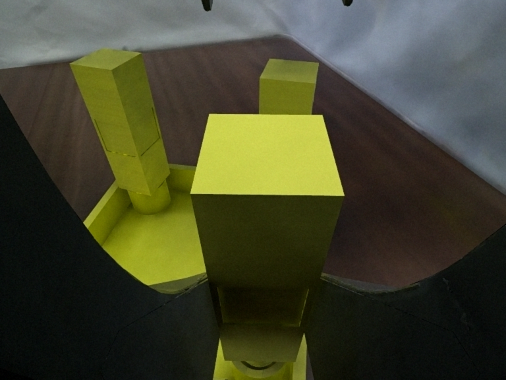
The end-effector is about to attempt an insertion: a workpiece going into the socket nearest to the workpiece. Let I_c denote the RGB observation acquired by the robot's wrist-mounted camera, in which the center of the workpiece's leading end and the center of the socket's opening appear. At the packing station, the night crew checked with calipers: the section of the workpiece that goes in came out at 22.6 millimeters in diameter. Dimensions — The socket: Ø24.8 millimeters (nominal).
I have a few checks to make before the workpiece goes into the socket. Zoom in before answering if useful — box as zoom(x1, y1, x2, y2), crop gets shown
zoom(180, 190, 370, 380)
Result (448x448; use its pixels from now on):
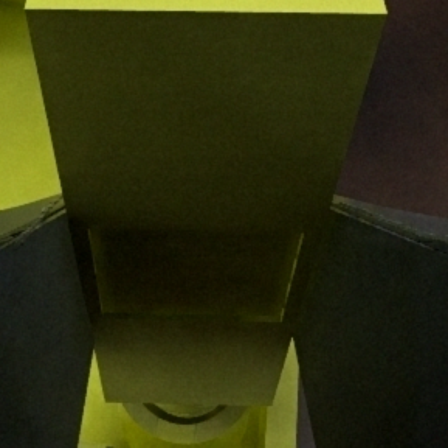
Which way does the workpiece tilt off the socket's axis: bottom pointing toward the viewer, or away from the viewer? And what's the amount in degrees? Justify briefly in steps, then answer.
Bottom at x=187, y=366
50 mm back along its center line: x=191, y=259
If it were straight, that would be at x=192, y=252
The difference has a component of 6.5 px toward the viewer
At about 5.56 px/mm, that's 6.5 / 5.56 = 1.2 mm
Its top leans asin(1.2 / 50) = 1° that way, so its bottom points away from the viewer
Final answer: Away, 1°
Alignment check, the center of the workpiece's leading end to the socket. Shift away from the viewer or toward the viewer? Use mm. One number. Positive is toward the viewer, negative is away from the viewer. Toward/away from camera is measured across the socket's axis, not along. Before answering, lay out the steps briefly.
Bottom at x=187, y=366, socket at x=184, y=362
Gap along the axis ≈ 2.6 mm
Pushed straight in, it lands at x=187, y=370
Its miss has a component of 8.2 px toward the viewer
Scale that way ≈ 4.78 px/mm
Offset = 8.2 / 4.78 = 1.7 mm
Final answer: -1.7
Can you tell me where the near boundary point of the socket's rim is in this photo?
x=182, y=425
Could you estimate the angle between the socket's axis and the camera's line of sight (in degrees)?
20°
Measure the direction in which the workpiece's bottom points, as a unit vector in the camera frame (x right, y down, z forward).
[0.00, 0.72, 0.70]
